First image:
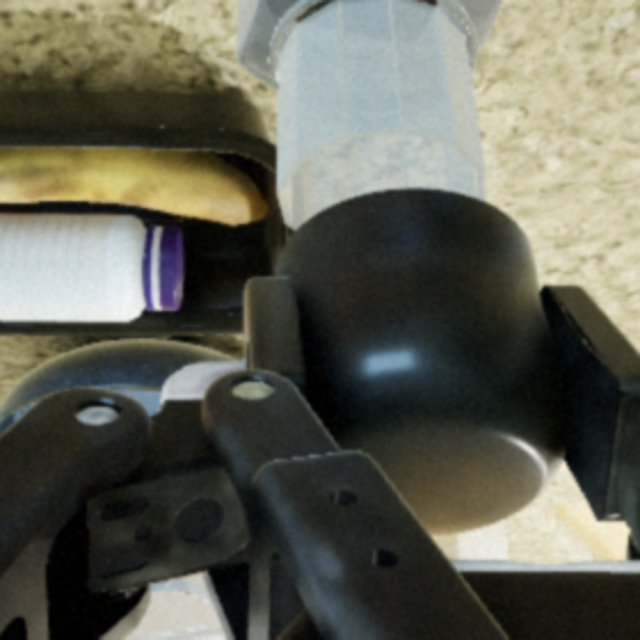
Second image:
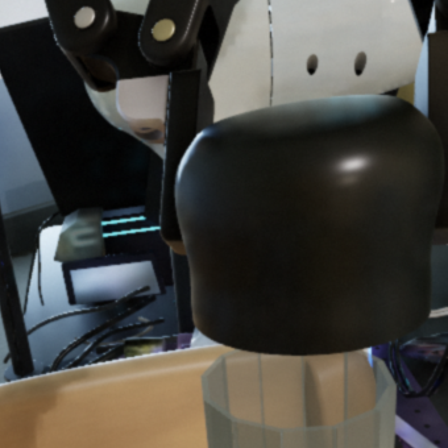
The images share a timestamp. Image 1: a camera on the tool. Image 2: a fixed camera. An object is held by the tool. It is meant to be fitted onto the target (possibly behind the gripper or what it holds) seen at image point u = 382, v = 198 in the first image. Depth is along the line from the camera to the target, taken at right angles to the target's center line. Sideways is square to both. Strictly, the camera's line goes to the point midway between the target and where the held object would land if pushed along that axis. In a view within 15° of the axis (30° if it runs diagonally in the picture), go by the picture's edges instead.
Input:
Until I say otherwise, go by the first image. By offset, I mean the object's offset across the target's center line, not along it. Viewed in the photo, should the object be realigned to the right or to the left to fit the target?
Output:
Left

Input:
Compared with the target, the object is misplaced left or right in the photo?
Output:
Right

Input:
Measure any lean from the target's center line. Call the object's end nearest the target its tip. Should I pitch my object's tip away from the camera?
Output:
No.
